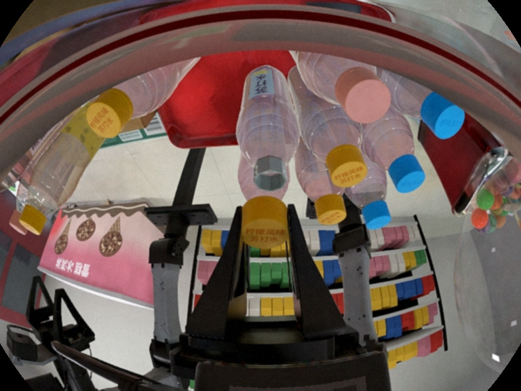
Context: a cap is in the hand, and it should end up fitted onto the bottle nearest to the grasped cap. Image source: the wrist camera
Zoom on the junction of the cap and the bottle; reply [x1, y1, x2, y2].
[190, 120, 330, 260]
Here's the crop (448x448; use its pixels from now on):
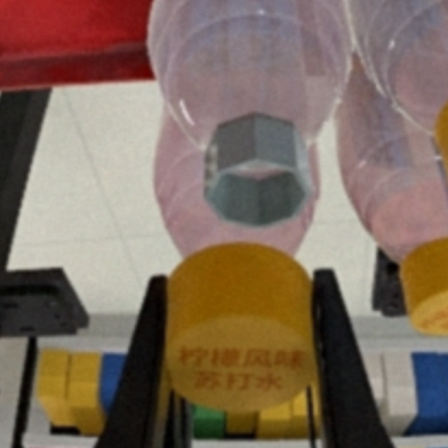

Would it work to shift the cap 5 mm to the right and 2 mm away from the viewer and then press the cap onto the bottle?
No. Swing the cap's rear end 13 deg away from the viewer, pivoting on its leading end. Then make that move, and slide it straight on.

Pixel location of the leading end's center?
(239, 299)

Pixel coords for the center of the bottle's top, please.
(258, 196)

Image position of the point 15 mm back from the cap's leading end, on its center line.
(240, 354)

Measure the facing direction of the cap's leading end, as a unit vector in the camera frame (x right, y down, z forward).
[0.00, -0.65, 0.76]

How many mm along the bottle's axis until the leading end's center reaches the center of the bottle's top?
30 mm

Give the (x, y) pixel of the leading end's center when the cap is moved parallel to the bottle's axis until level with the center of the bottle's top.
(237, 190)
